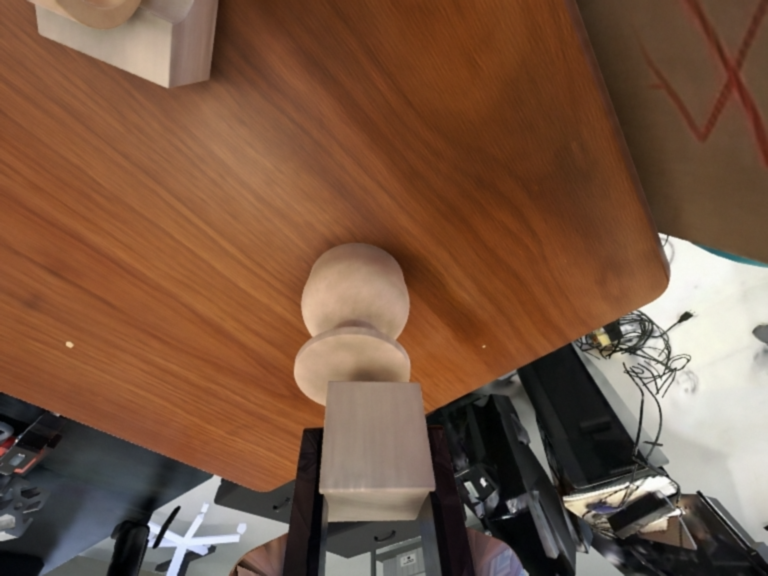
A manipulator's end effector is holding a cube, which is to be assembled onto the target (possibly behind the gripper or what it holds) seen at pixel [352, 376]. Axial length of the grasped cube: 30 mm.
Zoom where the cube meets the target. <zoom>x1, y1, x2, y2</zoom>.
<zoom>220, 250, 540, 570</zoom>
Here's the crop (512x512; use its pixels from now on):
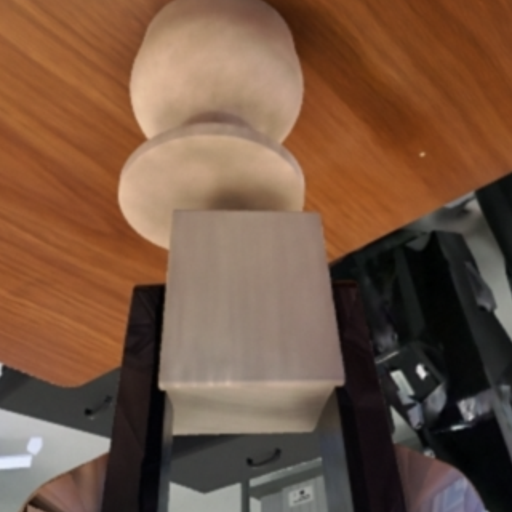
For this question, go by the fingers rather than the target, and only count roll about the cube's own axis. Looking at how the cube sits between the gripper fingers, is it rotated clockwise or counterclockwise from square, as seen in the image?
Clockwise
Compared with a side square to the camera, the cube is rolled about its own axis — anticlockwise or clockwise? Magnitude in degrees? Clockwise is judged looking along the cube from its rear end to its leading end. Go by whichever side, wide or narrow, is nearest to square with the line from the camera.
clockwise, 5 deg
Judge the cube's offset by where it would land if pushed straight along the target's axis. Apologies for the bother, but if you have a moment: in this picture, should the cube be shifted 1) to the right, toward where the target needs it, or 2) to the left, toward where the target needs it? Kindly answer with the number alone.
2
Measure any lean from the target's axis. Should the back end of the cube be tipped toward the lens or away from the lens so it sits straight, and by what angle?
Toward the lens, 7°
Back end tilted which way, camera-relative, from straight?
Away from the camera.
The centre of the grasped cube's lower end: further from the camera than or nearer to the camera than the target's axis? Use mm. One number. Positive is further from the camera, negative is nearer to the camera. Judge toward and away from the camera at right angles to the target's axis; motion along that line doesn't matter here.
2.1
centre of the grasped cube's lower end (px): (241, 246)
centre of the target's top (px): (212, 203)
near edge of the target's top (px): (212, 134)
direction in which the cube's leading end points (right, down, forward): [-0.04, -0.68, 0.73]
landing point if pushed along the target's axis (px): (240, 209)
